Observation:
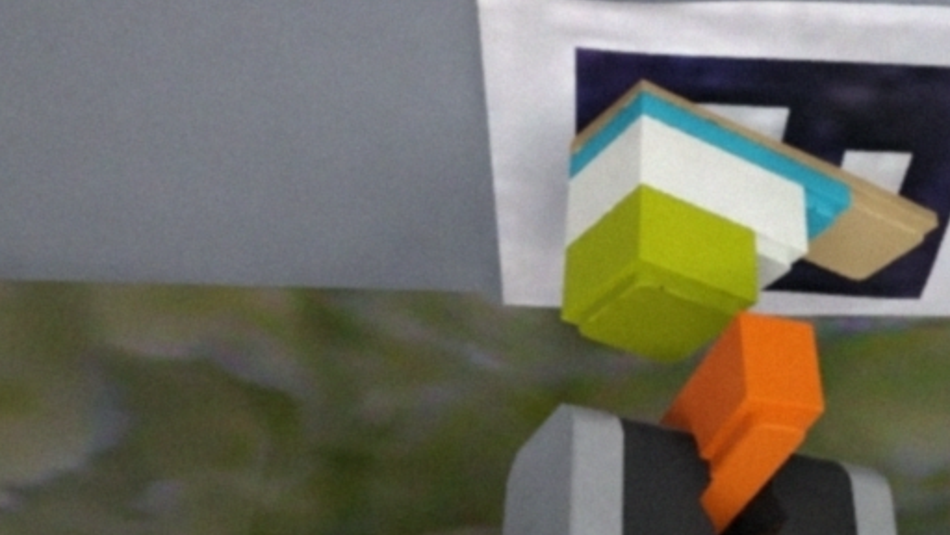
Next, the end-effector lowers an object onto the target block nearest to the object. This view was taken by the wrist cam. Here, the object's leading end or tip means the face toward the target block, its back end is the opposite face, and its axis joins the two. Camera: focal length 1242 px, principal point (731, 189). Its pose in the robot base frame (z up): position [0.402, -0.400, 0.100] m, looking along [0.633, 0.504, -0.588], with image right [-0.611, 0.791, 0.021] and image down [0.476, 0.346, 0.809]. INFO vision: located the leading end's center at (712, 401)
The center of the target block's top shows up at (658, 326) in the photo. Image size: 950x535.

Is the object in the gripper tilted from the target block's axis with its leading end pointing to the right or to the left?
left
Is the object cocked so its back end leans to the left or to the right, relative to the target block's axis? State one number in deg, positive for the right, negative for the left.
3
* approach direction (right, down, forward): [-0.02, -0.81, 0.59]
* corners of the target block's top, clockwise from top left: (571, 333), (642, 279), (747, 319), (673, 368)
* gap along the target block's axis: 10 mm
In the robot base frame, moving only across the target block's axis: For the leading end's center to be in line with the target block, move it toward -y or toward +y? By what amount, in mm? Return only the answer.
-y, 4 mm
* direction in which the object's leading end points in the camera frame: [-0.07, -0.75, 0.65]
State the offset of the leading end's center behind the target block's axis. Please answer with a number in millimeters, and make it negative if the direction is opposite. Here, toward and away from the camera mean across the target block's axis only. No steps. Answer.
-2
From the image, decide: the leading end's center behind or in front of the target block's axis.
in front
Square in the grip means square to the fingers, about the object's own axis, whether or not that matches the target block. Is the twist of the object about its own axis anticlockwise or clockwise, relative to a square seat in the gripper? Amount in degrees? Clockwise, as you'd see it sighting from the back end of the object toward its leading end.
anticlockwise, 6°
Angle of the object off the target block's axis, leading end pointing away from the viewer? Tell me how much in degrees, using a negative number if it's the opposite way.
5
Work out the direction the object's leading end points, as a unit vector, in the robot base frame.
[0.10, 0.01, -0.99]
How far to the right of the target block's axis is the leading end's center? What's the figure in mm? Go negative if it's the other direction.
6
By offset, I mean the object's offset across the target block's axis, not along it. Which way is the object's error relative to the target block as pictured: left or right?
Right
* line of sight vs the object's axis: 59°
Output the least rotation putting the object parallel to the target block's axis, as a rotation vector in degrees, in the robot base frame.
[-1, 6, 0]
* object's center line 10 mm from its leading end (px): (718, 489)
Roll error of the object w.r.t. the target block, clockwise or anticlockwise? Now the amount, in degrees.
anticlockwise, 14°
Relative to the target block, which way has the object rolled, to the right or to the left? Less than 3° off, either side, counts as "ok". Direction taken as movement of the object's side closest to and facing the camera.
left
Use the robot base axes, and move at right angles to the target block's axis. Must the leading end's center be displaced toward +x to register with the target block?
yes
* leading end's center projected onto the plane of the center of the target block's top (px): (711, 317)
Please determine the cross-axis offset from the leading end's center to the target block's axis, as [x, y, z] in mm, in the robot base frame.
[4.9, -3.5, 0.0]
